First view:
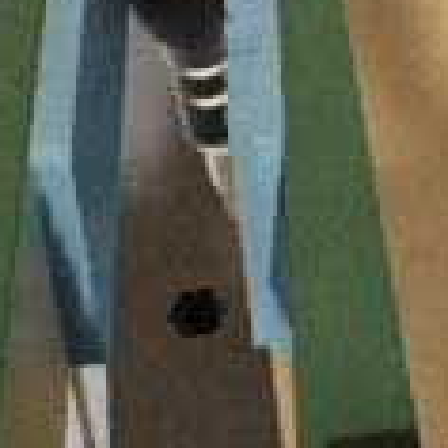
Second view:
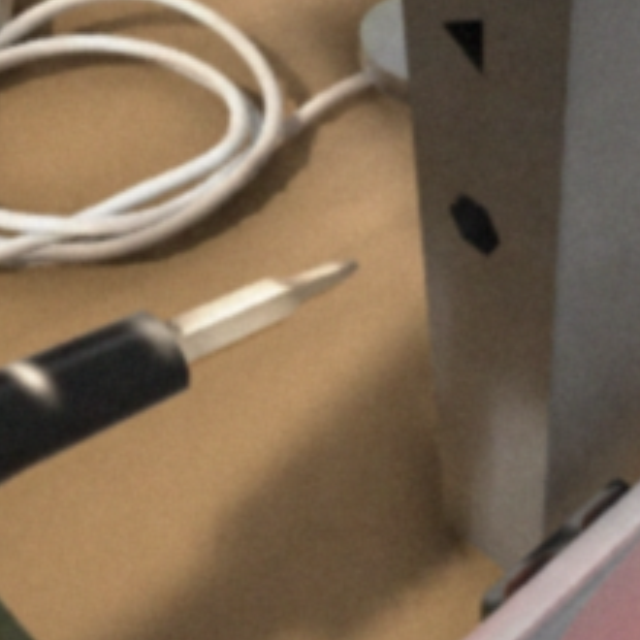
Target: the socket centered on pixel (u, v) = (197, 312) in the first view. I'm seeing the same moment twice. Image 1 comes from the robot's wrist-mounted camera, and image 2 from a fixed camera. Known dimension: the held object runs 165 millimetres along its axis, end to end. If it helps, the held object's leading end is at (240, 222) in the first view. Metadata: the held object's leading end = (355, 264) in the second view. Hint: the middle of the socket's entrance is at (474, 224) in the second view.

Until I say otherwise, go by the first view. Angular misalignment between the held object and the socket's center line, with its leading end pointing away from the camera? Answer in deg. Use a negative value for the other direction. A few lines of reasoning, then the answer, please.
If it were straight, the held object would be seen about 42° from end-on
It's seen about 31° from end-on
Its back end leans 42 - 31 = 11° closer to the camera, so its leading end points farther from the camera
=> +11
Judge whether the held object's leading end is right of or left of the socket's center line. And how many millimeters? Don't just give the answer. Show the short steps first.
Leading end at (240, 222), socket at (197, 312)
Gap along the axis ≈ 8.6 mm
Pushed straight in, it lands at (251, 275)
Its miss has a component of 60.4 px right
Scale that way ≈ 9.13 px/mm
Offset = 60.4 / 9.13 = 6.6 mm
=> Right, 6.6 mm
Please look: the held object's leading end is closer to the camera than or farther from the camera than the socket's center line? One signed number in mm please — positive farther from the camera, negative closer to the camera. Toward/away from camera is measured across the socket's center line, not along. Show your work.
The first view: leading end at (240, 222), socket at (197, 312)
The second view: leading end at (355, 264), socket at (474, 224)
Let g be the gap along the axis, d the offset away from the first view's camera, and s the offset to the right in the first view
s ≈ 6.6 mm
In the first view it looks 7.8 mm out along the axis: 0.64 g + 0.77 d - 0.02 s = 7.8
In the second view it looks 10.8 mm out along the axis: 0.87 g + 0.37 d + 0.32 s = 10.8
Solving: g = 8.7 mm, d = 3.1 mm
=> +3.1
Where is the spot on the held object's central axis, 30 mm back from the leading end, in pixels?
(205, 59)
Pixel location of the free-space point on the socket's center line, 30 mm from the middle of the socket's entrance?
(152, 113)
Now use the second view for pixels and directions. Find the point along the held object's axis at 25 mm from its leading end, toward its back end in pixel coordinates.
(76, 390)
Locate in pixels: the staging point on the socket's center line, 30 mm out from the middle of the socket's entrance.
(175, 423)
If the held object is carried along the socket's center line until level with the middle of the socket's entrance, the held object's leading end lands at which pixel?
(427, 218)
